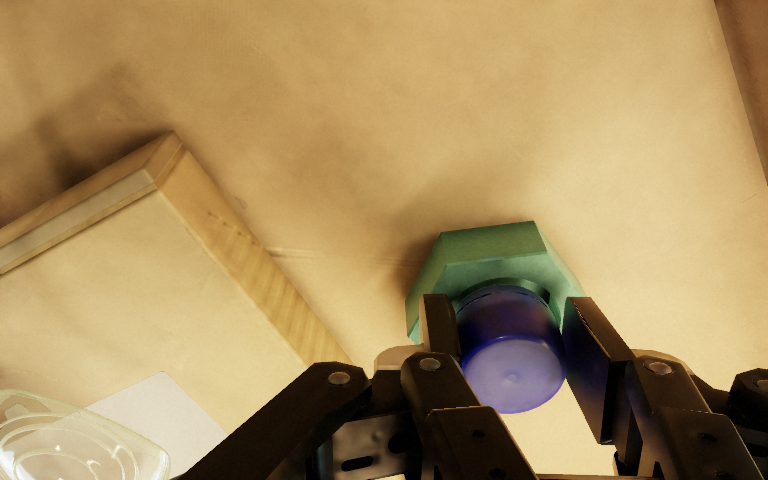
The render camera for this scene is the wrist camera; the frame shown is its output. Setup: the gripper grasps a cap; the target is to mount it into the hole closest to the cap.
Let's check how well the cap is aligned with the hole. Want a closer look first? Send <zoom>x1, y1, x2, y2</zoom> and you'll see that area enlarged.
<zoom>350, 170, 610, 430</zoom>
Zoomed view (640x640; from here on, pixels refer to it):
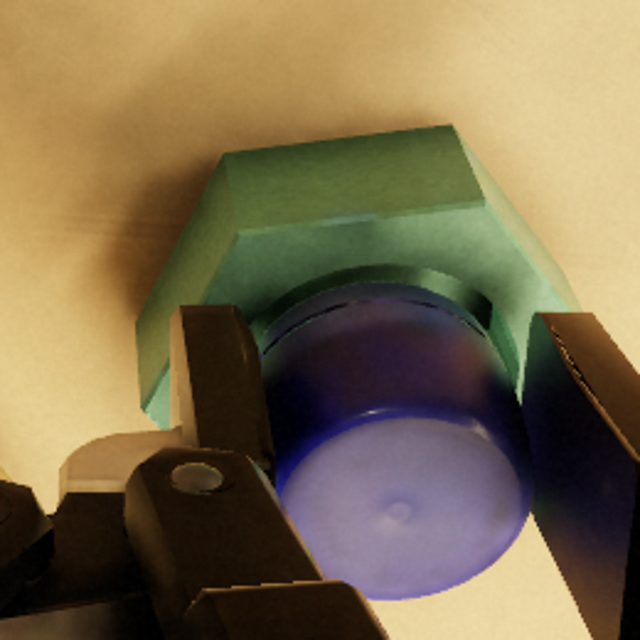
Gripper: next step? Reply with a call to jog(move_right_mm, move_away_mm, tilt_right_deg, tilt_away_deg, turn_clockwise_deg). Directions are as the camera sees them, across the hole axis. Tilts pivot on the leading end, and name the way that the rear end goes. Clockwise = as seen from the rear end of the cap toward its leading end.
jog(0.2, 2.2, 1, 1, 0)
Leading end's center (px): (368,381)
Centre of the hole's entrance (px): (371,385)
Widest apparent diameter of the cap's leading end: 257 px
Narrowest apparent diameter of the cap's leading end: 198 px
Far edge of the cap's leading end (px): (393,474)
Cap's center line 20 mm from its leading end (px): (396,500)
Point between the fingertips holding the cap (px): (382,379)
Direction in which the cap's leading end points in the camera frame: [0.01, -0.51, 0.86]
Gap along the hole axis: 2 mm
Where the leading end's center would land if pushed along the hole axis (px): (365,371)
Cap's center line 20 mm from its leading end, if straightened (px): (400,501)
